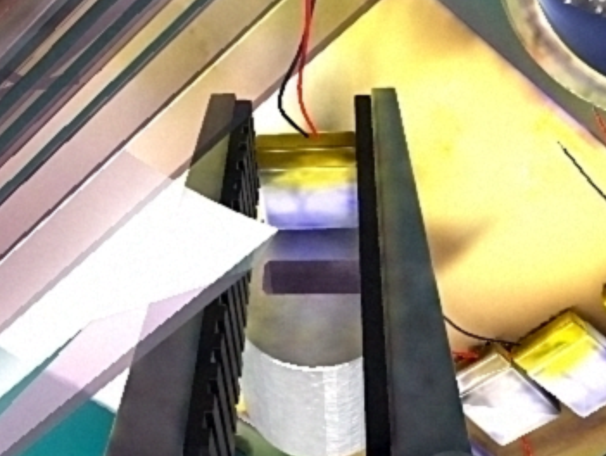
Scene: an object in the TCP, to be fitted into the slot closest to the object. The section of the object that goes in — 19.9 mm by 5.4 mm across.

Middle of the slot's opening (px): (318, 276)
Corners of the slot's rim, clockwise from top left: (264, 260), (373, 259), (374, 293), (261, 294)
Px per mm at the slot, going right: 5.1
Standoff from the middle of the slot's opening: 1.8 mm
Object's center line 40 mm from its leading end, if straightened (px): (306, 82)
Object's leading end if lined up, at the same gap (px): (318, 271)
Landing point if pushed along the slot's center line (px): (313, 223)
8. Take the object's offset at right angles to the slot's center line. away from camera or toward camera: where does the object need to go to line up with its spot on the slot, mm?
toward camera, 12.4 mm
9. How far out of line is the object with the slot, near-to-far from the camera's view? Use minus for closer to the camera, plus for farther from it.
+12.4 mm
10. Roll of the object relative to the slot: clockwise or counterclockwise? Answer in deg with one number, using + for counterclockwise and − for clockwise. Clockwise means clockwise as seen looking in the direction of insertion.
+0.8
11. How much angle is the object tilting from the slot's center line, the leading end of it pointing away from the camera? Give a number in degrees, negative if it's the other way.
+7.2
